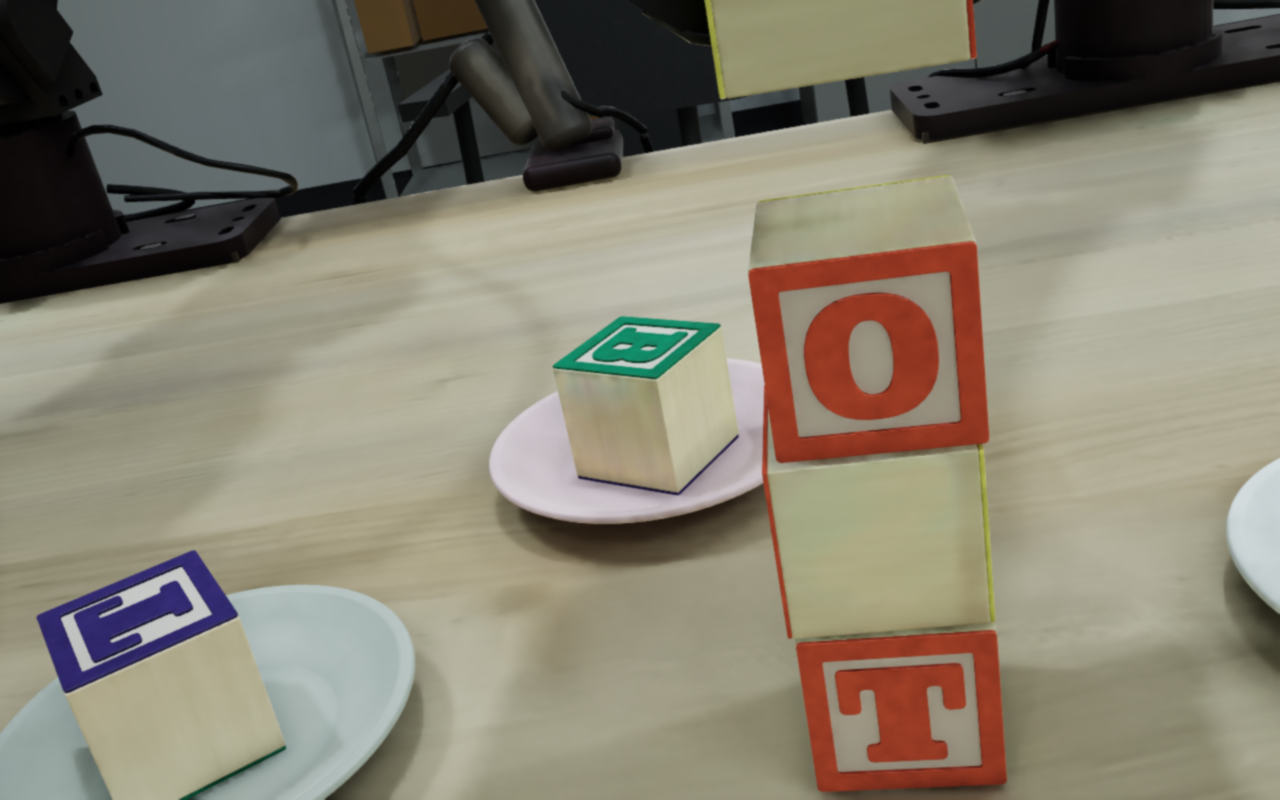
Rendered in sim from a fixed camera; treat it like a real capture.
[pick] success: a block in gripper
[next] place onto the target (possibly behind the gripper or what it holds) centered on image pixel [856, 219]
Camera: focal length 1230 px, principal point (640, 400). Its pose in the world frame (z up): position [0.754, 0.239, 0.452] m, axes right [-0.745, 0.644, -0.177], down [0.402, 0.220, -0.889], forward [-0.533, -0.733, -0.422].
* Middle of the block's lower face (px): (844, 61)
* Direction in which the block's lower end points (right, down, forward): [0.18, 0.91, 0.38]
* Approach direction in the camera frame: [0.18, 0.89, 0.42]
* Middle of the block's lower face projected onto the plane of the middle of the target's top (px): (861, 225)
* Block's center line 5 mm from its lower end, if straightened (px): (839, 21)

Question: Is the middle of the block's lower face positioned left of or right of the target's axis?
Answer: Right

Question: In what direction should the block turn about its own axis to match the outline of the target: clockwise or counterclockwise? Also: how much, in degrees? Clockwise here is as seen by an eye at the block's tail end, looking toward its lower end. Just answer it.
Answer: 0°

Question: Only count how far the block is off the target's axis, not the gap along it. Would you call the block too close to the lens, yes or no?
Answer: Yes

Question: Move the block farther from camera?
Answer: Yes

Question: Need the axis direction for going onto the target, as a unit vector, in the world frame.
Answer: [0.00, 0.00, -1.00]

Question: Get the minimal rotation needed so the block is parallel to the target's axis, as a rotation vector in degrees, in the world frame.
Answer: [-2, 2, 0]

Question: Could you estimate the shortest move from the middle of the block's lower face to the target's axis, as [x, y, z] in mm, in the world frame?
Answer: [-1.9, -2.5, 0.0]

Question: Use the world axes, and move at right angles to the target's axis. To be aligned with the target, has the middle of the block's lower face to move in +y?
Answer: No

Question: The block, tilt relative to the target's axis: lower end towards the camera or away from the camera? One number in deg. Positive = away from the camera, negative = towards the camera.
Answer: -3

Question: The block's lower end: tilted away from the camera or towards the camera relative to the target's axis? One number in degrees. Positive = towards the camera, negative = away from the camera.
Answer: 3

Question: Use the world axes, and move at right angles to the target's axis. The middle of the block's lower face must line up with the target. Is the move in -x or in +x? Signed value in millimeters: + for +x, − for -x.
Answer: -1.9
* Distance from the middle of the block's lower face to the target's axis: 3.2 mm
